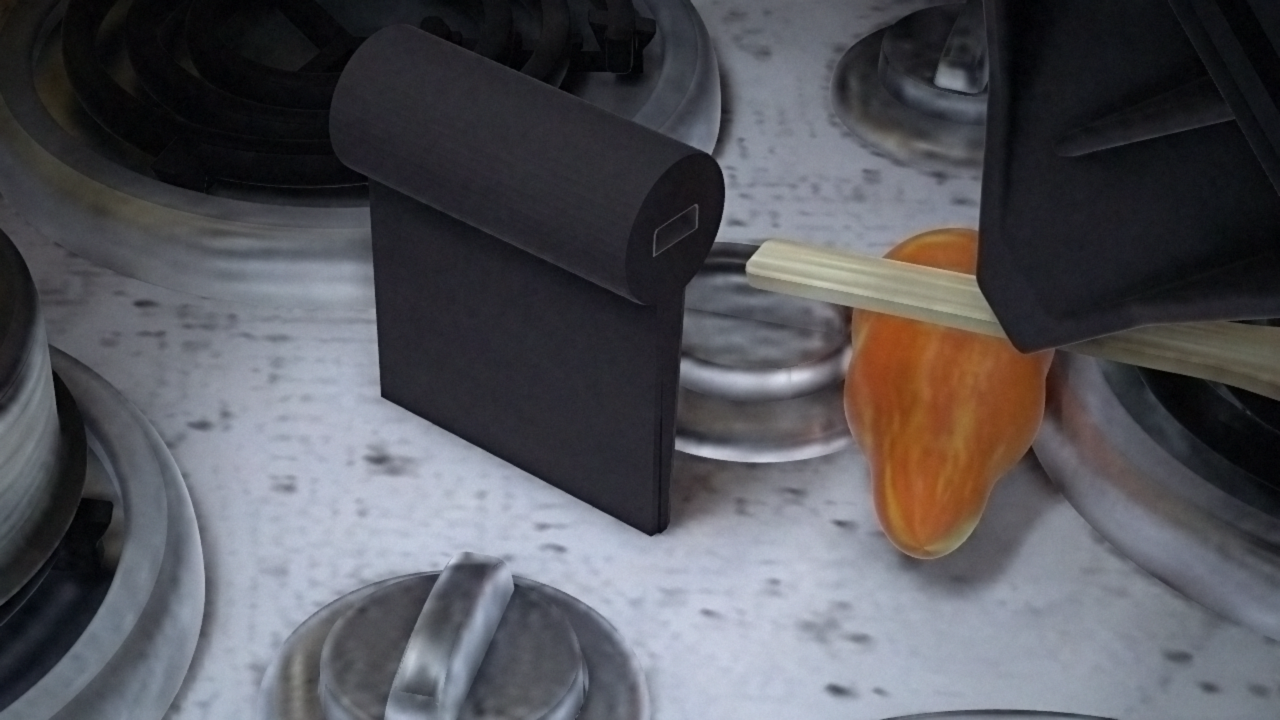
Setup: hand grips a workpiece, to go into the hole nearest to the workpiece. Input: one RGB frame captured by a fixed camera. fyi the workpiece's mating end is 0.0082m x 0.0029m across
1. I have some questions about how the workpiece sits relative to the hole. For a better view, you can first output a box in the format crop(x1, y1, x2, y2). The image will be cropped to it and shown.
crop(580, 30, 980, 430)
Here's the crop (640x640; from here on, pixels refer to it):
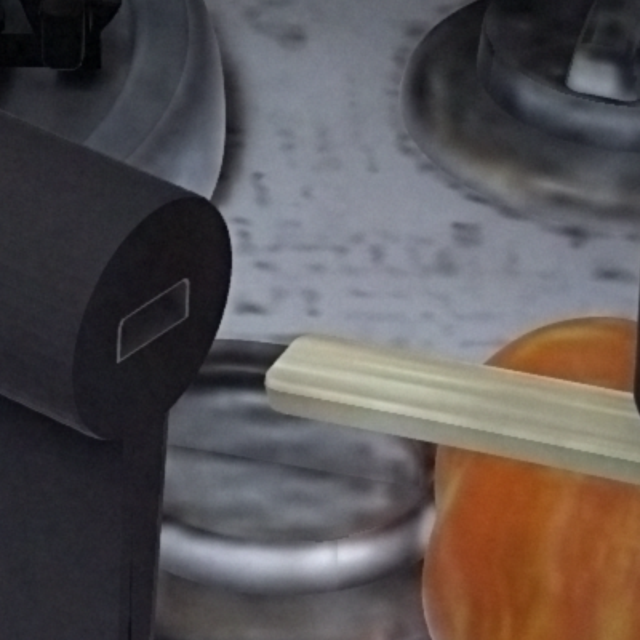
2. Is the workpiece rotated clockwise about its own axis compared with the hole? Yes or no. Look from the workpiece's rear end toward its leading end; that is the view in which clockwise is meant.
No
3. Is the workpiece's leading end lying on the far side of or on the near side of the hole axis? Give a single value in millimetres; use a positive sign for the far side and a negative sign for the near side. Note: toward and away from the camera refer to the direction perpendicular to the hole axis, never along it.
3.5
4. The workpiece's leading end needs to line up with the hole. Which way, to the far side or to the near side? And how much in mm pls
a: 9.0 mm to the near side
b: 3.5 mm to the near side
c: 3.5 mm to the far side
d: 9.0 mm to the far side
b
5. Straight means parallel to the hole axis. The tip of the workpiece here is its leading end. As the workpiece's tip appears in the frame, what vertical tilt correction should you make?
Tip tilted up
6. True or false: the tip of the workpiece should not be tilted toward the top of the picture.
False
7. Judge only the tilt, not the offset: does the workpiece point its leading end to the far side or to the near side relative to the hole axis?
Far side
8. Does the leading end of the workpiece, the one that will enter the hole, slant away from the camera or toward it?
away
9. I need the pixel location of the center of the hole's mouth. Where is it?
(153, 319)
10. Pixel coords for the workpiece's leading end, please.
(284, 368)
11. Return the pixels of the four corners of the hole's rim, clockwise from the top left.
(121, 321), (186, 278), (185, 316), (119, 360)
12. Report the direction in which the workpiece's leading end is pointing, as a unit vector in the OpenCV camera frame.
[-0.82, -0.18, 0.54]
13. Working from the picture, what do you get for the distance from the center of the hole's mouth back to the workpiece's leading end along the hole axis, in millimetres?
11.9 mm
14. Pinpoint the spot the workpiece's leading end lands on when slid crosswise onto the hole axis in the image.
(263, 368)
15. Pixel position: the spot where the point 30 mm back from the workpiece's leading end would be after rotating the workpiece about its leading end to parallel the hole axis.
(573, 498)
